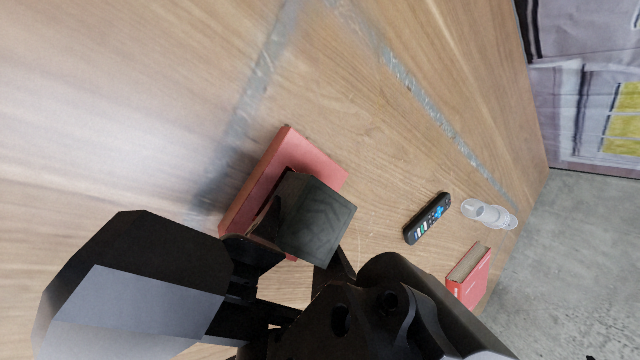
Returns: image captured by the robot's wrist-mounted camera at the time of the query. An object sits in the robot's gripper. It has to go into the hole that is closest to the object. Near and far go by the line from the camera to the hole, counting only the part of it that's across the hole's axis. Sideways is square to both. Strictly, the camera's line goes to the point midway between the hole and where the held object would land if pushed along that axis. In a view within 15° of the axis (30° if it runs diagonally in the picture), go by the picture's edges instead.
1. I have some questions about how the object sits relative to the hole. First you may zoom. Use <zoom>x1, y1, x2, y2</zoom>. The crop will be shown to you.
<zoom>210, 130, 350, 270</zoom>
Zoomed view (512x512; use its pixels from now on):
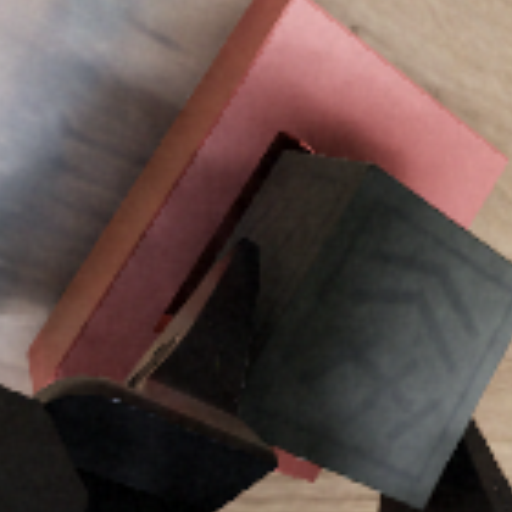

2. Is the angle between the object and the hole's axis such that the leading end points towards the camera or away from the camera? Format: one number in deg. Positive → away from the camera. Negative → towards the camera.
9

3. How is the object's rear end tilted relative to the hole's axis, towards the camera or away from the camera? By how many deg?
towards, 9°

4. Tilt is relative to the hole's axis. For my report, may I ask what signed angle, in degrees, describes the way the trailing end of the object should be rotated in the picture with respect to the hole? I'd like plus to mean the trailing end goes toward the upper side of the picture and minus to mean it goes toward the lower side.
-5°

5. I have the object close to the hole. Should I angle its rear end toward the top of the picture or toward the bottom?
Bottom

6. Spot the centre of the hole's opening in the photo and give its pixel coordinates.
[302, 272]

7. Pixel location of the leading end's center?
[307, 288]

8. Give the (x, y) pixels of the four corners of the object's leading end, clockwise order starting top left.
[284, 148], [426, 245], [328, 419], [164, 340]

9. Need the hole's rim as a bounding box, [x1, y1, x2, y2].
[152, 128, 427, 396]

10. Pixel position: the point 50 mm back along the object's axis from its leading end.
[394, 342]

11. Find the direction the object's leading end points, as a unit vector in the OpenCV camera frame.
[-0.48, -0.09, 0.87]

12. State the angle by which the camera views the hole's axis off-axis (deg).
32°

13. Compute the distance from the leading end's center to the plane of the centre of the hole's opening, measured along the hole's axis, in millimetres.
8 mm

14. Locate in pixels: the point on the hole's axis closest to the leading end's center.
[313, 282]

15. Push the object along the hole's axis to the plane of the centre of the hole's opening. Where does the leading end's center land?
[295, 277]
